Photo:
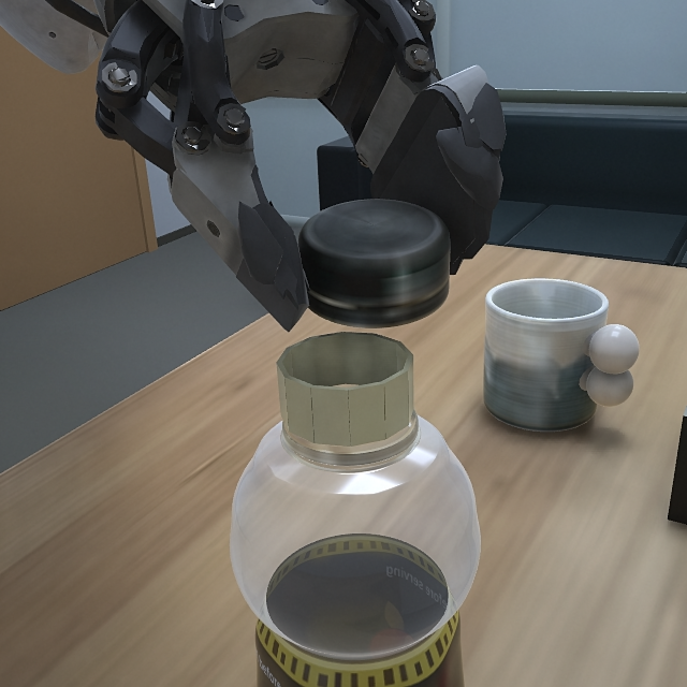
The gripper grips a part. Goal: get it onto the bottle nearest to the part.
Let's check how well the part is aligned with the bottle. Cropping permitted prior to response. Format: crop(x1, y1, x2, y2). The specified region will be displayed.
crop(170, 160, 510, 500)
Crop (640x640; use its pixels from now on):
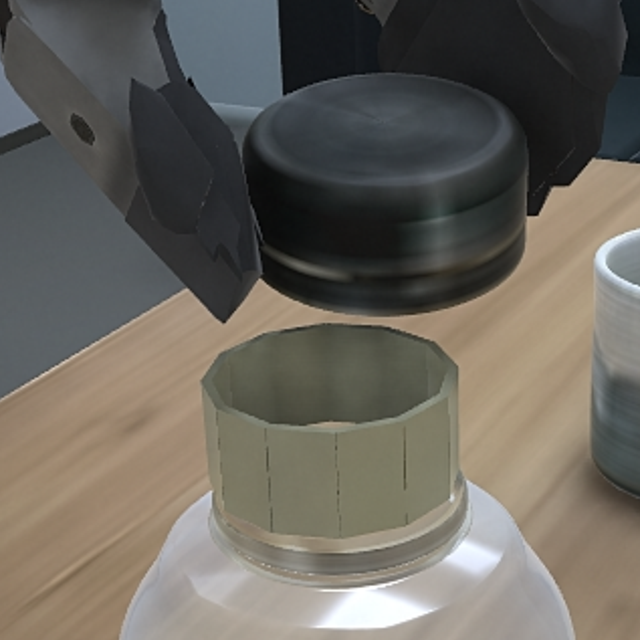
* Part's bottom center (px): (385, 243)
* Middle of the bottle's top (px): (330, 373)
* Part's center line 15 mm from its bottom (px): (384, 152)
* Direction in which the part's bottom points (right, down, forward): [0.04, 0.83, 0.56]

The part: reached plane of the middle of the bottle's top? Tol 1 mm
No
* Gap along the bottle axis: 1.07 cm
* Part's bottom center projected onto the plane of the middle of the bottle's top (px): (387, 309)

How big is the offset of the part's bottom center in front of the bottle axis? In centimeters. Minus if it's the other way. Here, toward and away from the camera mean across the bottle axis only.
-2.21

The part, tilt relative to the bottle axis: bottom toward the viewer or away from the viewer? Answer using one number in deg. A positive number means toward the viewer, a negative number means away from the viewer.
-9.9
